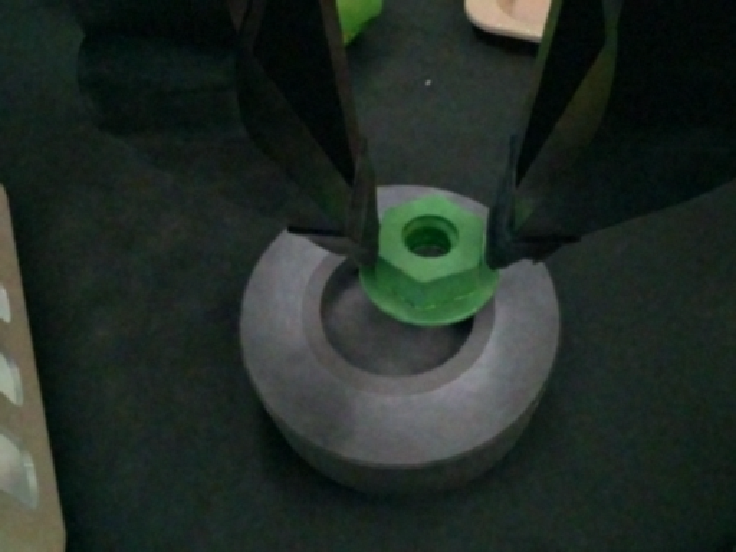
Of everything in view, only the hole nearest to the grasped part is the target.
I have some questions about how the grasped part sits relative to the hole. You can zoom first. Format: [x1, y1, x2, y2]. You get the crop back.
[220, 30, 600, 410]
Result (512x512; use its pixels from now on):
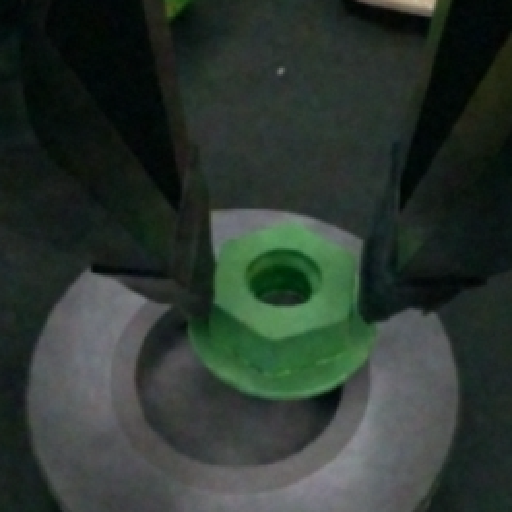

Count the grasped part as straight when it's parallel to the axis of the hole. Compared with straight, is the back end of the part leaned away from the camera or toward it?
Away from the camera

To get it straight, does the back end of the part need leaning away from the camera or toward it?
Toward the camera

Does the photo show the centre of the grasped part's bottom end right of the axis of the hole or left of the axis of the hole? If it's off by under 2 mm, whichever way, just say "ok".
Right

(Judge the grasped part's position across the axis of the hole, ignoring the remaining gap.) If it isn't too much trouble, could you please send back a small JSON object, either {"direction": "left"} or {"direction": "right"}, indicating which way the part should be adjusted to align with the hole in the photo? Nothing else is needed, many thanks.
{"direction": "left"}

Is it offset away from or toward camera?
Away

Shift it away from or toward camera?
Toward

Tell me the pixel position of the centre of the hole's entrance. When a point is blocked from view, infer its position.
(238, 369)

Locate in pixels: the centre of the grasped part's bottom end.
(281, 321)

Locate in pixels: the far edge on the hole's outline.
(239, 284)

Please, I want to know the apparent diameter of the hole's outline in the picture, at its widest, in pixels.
210 px

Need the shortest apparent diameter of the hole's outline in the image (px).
182 px

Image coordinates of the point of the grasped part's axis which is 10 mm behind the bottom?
(283, 286)

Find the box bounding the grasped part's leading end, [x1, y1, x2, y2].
[188, 252, 375, 401]

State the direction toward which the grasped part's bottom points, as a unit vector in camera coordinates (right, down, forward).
[0.06, 0.60, 0.80]

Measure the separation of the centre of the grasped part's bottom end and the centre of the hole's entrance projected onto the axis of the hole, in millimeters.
2.0 mm

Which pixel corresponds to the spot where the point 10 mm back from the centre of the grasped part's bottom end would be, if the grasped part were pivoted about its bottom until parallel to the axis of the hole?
(282, 289)
